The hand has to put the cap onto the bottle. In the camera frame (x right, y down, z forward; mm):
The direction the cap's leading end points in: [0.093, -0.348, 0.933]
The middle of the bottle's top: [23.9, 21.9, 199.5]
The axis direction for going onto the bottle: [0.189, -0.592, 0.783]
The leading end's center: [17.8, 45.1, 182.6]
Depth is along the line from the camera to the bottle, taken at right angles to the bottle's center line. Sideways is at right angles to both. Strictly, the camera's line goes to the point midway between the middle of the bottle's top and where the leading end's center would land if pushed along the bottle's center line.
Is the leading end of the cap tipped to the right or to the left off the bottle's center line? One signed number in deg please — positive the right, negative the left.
-5

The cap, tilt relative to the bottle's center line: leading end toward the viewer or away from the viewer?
away

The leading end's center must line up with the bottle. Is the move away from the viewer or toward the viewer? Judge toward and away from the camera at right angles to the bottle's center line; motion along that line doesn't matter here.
toward
